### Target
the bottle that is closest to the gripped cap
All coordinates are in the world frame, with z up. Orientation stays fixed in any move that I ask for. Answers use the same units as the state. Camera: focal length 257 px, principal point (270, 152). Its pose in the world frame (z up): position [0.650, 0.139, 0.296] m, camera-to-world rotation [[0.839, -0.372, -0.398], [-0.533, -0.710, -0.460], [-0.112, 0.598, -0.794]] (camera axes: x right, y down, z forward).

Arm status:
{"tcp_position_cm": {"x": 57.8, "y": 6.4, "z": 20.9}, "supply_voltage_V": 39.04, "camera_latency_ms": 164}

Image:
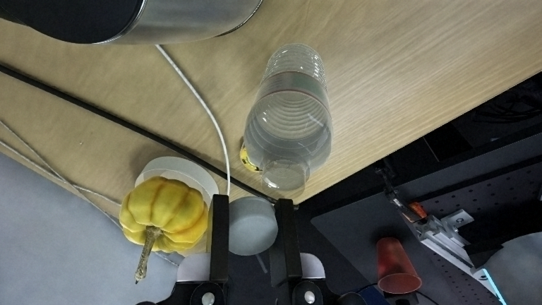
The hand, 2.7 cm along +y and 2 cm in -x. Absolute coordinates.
{"x": 55.8, "y": 9.1, "z": 20.9}

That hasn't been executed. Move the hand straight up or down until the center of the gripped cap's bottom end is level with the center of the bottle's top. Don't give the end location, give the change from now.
{"x": 0.0, "y": 0.0, "z": -2.9}
